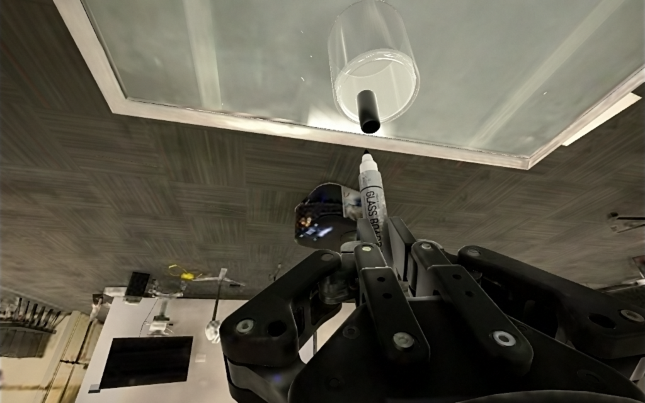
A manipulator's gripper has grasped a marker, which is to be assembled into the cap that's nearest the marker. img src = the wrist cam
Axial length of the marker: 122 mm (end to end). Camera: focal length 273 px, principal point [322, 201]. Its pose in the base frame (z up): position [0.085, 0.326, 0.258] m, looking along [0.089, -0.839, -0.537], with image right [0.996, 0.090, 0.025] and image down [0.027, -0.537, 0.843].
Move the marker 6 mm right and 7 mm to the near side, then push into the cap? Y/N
No. That move goes the wrong way. Swing the marker's rear end 3° to the near side, pivoting on its leading end. Move the marker 6 mm right and 7 mm to the far side. Then guide it straight in.
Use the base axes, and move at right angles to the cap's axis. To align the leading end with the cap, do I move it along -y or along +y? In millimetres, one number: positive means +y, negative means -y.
-4
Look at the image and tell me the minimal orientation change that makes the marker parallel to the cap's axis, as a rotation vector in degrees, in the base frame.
[-3, 0, 0]
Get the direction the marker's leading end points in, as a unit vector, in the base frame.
[-0.01, 0.05, -1.00]
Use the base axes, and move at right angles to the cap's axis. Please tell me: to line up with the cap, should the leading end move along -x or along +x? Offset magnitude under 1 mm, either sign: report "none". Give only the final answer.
+x
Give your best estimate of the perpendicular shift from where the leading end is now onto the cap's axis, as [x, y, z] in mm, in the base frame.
[8.3, -4.5, 0.0]
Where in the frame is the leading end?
[365, 149]
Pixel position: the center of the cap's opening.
[370, 127]
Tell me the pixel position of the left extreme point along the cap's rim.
[362, 128]
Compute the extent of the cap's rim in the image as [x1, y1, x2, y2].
[362, 120, 378, 133]
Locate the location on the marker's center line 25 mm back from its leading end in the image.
[369, 177]
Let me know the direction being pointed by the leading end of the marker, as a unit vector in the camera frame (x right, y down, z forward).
[-0.03, -0.87, 0.49]
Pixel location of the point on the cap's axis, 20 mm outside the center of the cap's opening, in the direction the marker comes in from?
[373, 144]
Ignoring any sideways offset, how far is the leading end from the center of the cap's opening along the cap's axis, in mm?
30 mm
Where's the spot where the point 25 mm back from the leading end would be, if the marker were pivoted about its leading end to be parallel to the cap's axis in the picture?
[369, 176]
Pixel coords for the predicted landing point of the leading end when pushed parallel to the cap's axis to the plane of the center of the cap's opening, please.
[361, 122]
